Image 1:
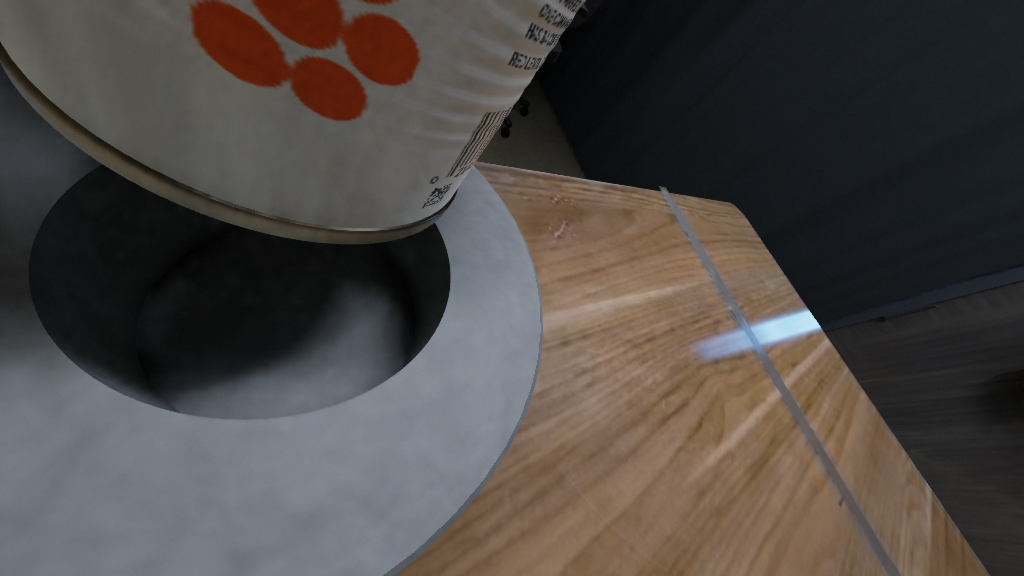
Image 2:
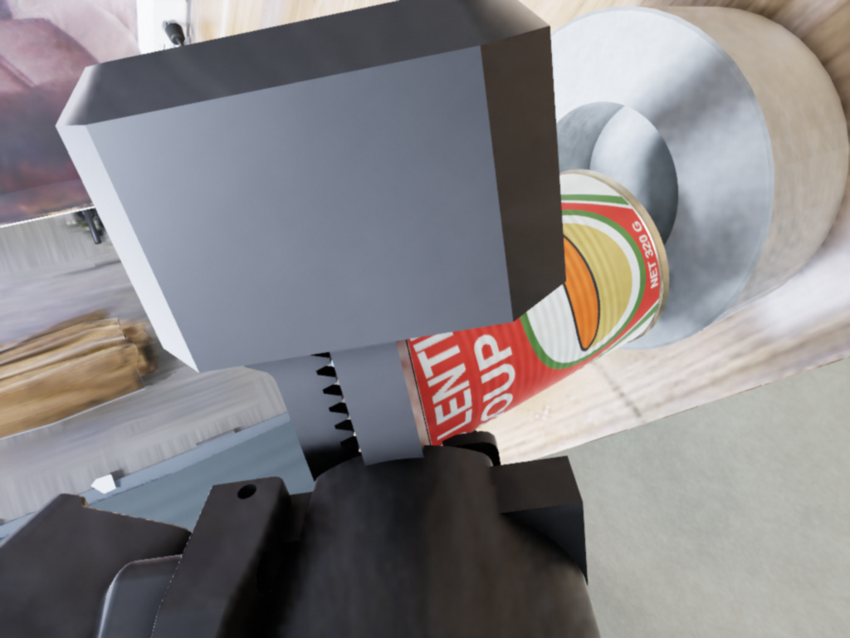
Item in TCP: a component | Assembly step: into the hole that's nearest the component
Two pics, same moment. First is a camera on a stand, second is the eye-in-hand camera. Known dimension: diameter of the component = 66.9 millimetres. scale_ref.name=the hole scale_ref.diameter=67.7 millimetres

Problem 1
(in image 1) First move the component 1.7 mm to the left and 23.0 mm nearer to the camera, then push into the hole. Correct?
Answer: Not yet. Tilt the component's rear end 8° to the left and 4° nearer to the camera, pivoting on its leading end. Then make that move, and slide it straight in.
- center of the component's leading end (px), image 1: (306, 110)
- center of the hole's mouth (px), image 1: (300, 250)
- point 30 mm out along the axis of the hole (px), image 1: (295, 139)
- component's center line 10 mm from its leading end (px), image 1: (315, 63)
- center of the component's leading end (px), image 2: (591, 258)
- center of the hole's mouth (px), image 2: (597, 194)
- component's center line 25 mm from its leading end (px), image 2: (541, 282)
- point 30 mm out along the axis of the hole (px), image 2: (543, 208)
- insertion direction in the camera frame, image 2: [0.81, -0.28, 0.51]
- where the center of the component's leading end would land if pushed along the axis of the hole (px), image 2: (620, 248)
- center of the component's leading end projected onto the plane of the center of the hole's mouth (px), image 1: (307, 170)
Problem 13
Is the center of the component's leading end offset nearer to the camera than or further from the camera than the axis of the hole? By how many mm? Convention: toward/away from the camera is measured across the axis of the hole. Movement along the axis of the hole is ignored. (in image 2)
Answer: 3.8 mm nearer
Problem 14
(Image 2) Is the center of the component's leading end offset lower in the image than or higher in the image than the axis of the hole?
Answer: lower
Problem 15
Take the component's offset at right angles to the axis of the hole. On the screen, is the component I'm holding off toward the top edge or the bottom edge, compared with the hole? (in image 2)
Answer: bottom
